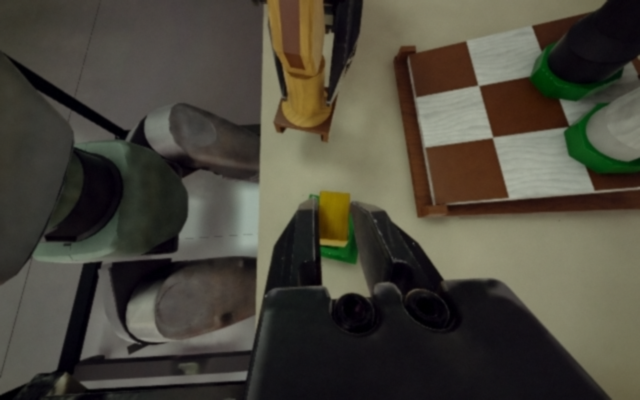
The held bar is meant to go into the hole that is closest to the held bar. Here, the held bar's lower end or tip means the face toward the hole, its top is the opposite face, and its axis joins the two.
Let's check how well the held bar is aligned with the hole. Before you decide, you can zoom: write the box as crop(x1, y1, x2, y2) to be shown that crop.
crop(270, 180, 370, 280)
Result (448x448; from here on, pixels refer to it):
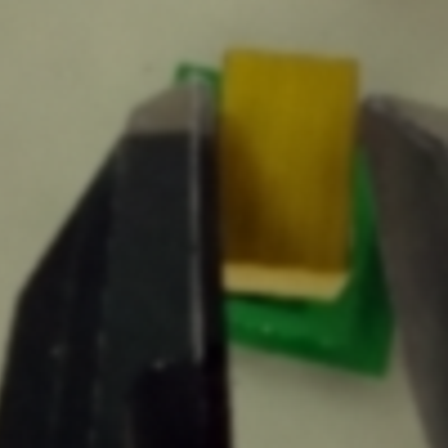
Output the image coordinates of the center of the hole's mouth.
(277, 218)
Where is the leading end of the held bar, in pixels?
(279, 190)
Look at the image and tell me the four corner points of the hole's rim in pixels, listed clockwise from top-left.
(242, 124), (348, 147), (314, 318), (203, 293)
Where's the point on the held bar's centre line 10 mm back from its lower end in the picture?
(282, 166)
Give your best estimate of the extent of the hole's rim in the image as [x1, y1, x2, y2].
[203, 124, 348, 318]
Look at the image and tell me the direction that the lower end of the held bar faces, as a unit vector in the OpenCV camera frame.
[0.01, 0.37, 0.93]
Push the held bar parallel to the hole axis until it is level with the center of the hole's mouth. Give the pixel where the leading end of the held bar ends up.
(267, 220)
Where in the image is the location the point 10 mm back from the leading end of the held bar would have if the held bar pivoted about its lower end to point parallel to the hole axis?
(284, 177)
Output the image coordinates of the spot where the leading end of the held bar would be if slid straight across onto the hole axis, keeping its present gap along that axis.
(292, 188)
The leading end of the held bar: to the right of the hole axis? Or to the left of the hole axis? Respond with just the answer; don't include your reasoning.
Left
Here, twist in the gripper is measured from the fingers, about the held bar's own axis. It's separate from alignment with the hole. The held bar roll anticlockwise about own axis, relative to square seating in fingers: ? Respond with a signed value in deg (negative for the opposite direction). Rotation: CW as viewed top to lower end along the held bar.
-8
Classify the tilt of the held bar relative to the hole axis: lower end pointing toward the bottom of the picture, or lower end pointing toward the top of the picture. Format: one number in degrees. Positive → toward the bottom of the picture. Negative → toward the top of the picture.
7
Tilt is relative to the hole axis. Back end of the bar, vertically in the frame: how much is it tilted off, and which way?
7°, up
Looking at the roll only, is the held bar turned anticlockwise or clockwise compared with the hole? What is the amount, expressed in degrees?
7° anticlockwise
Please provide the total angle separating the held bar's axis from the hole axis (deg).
8
